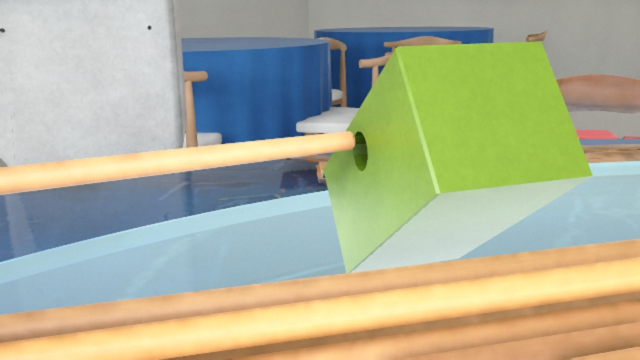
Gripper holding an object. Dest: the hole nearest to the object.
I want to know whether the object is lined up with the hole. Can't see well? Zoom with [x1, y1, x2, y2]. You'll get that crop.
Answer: [270, 90, 400, 220]
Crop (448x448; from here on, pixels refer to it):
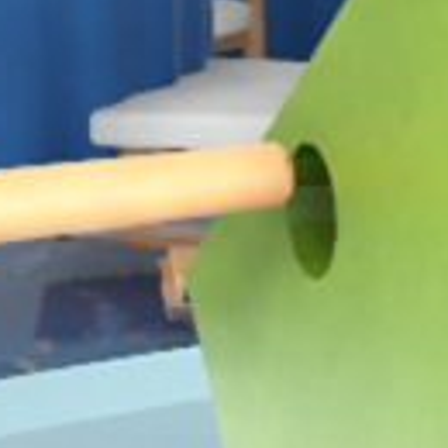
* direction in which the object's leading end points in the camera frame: [0.95, -0.13, 0.29]

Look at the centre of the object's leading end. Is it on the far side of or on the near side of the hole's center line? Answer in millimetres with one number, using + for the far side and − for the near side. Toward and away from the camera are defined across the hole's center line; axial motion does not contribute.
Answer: -0.2
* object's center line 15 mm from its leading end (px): [107, 193]
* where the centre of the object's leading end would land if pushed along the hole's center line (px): [308, 171]
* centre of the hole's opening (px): [310, 211]
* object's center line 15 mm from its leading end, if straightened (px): [107, 187]
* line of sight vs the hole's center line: 69.0°
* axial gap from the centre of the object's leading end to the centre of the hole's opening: 1.9 mm
